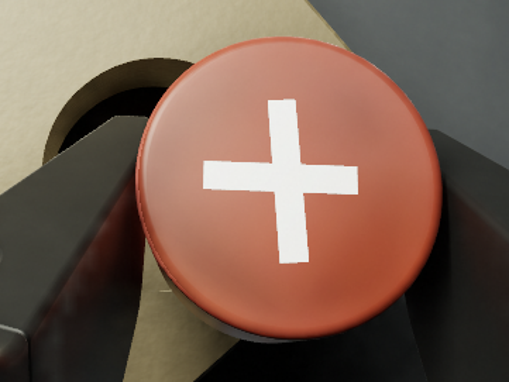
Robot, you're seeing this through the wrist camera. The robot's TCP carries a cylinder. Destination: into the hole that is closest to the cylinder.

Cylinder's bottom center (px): (264, 223)
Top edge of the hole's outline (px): (162, 56)
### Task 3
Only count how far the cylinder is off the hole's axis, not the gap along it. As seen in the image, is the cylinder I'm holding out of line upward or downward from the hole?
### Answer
downward
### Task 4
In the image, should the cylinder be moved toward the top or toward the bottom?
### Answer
Top
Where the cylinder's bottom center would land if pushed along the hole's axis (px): (257, 227)
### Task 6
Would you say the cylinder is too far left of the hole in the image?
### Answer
No
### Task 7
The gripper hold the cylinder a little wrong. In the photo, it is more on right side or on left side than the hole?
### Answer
Right side
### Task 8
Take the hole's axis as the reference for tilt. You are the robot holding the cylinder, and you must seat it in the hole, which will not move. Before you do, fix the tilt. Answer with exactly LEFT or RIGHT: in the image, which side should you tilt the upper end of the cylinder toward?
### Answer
RIGHT
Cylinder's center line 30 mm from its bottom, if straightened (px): (311, 202)
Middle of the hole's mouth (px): (161, 171)
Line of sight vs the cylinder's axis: 9.7°
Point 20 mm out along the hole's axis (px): (169, 150)
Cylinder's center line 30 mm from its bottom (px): (294, 178)
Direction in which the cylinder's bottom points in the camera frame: [-0.04, 0.32, 0.95]
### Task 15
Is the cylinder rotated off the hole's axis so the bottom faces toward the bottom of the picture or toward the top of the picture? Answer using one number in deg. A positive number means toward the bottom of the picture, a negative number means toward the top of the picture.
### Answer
4.4
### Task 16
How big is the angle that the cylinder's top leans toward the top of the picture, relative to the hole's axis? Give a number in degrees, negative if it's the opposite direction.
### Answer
4.4
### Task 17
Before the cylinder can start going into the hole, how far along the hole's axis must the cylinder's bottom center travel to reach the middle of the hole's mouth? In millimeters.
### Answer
Hard to tell when looking along the axis: probably 0 to 11 mm. A look from the side would settle it.
